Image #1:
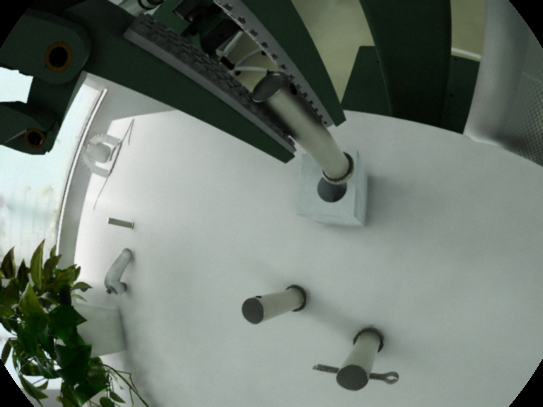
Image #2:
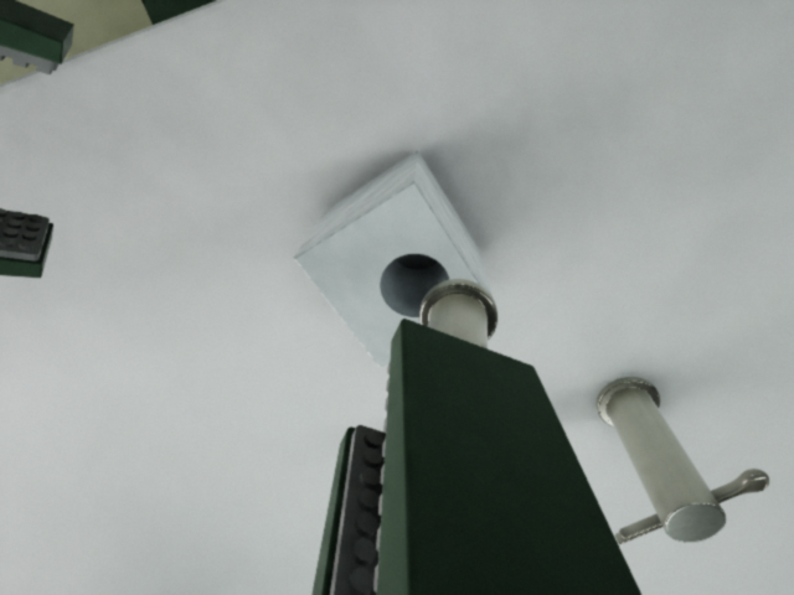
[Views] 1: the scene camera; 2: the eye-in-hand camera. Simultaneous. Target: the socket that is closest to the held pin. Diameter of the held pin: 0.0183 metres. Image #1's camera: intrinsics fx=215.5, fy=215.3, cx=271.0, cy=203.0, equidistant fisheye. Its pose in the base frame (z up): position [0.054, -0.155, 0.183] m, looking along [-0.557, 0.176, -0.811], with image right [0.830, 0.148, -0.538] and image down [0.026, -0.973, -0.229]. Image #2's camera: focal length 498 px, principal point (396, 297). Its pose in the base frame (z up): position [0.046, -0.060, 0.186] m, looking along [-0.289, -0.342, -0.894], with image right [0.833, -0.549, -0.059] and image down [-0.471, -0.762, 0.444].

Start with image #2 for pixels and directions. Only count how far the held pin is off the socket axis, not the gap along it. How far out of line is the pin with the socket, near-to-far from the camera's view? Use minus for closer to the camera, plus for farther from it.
-7 mm
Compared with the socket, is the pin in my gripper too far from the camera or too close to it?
It's too close to the camera.
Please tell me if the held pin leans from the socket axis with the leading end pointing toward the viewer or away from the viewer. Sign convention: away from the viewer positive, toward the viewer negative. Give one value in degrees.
1
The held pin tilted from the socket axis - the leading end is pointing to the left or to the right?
Right
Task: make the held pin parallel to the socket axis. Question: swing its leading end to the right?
No
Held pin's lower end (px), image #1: (338, 169)
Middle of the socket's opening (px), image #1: (331, 187)
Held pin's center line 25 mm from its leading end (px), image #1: (320, 145)
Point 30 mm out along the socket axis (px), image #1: (316, 171)
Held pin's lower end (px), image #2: (458, 312)
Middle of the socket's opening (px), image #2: (415, 286)
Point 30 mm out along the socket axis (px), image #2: (411, 337)
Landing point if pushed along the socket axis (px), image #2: (453, 263)
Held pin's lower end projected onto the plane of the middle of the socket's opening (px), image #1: (351, 186)
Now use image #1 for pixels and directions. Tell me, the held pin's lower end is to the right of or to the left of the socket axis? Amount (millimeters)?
14 mm right
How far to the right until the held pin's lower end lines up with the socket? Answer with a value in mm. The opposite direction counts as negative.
-14
